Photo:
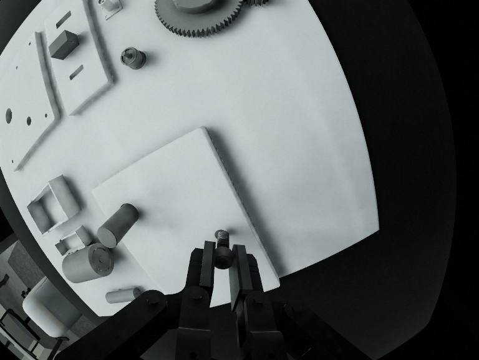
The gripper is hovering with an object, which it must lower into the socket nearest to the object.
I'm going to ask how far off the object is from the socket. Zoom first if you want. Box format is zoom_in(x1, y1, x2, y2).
zoom_in(190, 200, 290, 300)
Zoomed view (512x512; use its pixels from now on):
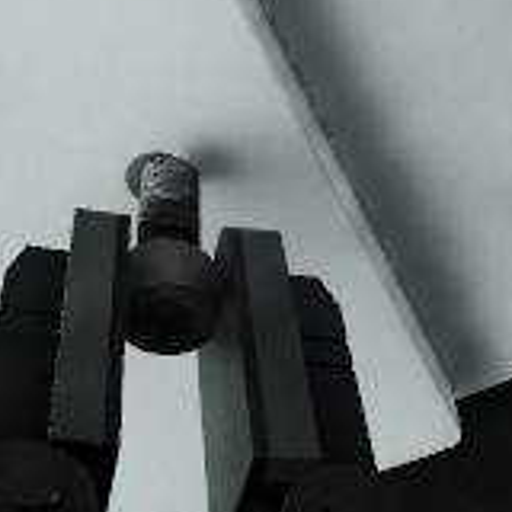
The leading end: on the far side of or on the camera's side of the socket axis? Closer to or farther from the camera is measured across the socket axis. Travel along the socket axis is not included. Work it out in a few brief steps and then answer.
Leading end at (170, 177), socket at (157, 179)
Gap along the axis ≈ 4.6 mm
Pushed straight in, it lands at (172, 159)
Its miss has a component of 20.7 px towards the camera
Scale that way ≈ 5.82 px/mm
Offset = 20.7 / 5.82 = 3.6 mm
Answer: camera's side
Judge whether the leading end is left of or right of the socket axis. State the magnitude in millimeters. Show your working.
Leading end at (170, 177), socket at (157, 179)
Gap along the axis ≈ 4.6 mm
Pushed straight in, it lands at (172, 159)
Its miss has a component of 12.9 px right
Scale that way ≈ 6.98 px/mm
Offset = 12.9 / 6.98 = 1.8 mm
Answer: 1.8 mm right
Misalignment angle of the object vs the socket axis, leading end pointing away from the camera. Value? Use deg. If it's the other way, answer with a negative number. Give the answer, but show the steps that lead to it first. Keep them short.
Leading end at (170, 177)
20 mm back along its center line: (167, 274)
If it were straight, that would be at (163, 264)
The difference has a component of 10.2 px away from the camera
At about 6.3 px/mm, that's 10.2 / 6.3 = 1.6 mm
Its rear end leans asin(1.6 / 20) = 5° that way, so its leading end points towards the camera
Answer: -5
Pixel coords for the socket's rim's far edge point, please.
(155, 204)
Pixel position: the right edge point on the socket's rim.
(188, 182)
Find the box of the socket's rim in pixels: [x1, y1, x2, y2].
[126, 153, 188, 204]
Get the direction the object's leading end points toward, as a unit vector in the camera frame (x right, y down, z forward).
[-0.05, -0.38, 0.92]
